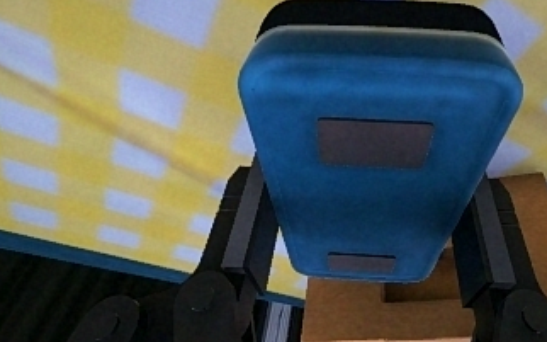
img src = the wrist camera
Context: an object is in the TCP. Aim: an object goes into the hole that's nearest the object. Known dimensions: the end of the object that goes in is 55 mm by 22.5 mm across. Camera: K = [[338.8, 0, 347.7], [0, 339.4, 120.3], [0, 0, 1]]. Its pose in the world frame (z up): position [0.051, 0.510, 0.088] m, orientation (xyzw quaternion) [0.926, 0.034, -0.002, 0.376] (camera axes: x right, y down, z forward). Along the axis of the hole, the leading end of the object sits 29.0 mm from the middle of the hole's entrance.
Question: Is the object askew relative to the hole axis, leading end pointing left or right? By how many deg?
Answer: 13 degrees left
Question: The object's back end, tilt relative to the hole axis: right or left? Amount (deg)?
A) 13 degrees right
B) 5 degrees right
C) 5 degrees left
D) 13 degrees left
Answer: A
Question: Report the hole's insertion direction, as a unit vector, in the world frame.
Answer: [0.30, -0.95, 0.00]
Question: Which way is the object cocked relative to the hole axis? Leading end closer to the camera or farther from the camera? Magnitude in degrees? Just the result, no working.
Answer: 6 degrees farther
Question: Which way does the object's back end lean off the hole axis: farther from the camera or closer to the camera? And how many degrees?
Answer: 6 degrees closer
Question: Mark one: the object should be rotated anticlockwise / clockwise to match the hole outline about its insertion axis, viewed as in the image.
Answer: anticlockwise
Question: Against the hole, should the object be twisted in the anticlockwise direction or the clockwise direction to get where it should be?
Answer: anticlockwise
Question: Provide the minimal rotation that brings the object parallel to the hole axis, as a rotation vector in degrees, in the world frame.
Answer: [-3, -1, 15]
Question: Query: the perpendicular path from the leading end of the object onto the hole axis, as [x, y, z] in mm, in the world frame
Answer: [30.4, 9.5, -1.3]
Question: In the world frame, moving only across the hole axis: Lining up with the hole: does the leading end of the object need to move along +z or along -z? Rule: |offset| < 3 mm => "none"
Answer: none
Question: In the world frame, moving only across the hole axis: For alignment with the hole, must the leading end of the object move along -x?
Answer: no
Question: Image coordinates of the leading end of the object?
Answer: (360, 254)
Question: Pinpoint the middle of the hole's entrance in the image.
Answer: (437, 273)
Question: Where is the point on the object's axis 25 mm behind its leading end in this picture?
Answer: (362, 228)
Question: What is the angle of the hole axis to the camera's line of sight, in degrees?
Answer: 21
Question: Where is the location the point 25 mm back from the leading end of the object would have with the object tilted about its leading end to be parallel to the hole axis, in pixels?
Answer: (346, 226)
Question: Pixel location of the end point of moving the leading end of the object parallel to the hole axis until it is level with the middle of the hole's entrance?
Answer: (372, 280)
